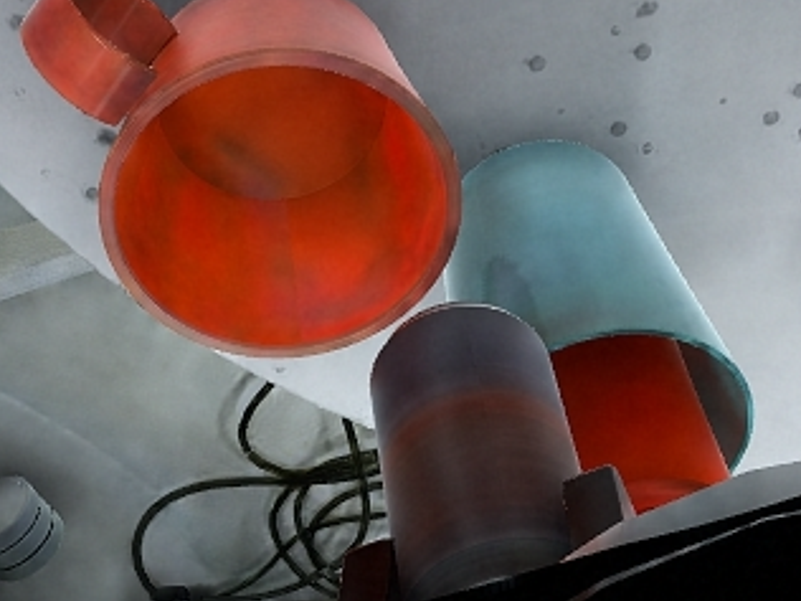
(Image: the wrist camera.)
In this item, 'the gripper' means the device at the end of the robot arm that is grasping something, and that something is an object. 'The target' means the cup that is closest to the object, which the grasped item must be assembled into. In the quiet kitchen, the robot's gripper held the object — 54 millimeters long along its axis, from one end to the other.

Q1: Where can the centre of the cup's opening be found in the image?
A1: (282, 219)
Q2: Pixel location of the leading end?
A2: (456, 363)
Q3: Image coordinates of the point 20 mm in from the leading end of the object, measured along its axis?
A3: (475, 453)
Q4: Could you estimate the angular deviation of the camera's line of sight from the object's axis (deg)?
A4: 41
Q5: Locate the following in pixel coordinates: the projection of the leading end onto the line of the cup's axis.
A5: (292, 328)
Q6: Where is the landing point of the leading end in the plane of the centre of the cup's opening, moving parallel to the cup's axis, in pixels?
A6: (433, 254)
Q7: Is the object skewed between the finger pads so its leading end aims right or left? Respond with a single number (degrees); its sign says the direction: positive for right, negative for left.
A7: -2
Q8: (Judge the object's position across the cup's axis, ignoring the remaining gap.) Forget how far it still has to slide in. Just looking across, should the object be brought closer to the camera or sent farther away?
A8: closer
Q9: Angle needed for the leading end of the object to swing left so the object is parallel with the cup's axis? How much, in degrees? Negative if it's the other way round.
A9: 0
